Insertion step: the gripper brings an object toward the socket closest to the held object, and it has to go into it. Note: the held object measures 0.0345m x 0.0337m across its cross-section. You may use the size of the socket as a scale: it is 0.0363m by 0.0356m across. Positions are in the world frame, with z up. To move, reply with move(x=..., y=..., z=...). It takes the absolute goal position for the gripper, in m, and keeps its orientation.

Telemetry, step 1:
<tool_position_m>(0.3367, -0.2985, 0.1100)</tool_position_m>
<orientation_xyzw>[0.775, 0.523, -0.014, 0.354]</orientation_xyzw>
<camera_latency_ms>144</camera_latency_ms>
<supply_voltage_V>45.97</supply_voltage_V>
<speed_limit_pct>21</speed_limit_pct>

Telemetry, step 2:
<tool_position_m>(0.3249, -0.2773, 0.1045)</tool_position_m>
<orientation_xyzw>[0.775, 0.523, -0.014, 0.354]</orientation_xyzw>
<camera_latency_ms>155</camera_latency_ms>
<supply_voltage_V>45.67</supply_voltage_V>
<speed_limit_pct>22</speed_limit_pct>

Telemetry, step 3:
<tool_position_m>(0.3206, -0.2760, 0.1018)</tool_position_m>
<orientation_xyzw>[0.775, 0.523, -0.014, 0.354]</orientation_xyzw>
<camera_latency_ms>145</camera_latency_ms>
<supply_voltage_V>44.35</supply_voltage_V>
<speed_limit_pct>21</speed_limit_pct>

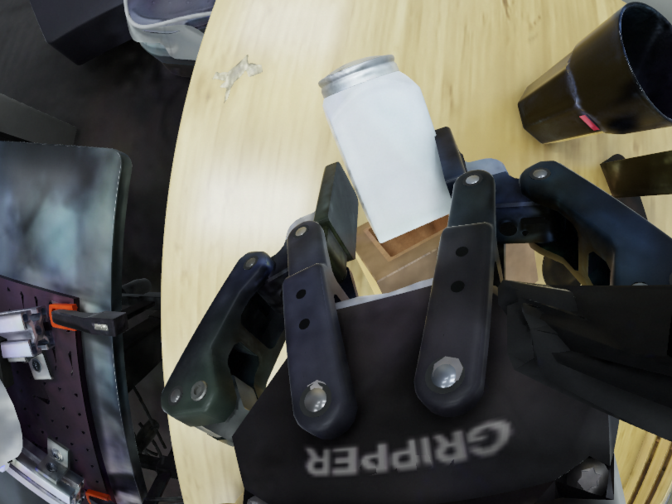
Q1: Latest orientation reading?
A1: [0.775, 0.523, -0.014, 0.354]
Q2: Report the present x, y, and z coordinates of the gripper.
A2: (0.3206, -0.2760, 0.1018)
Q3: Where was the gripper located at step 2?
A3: (0.3249, -0.2773, 0.1045)
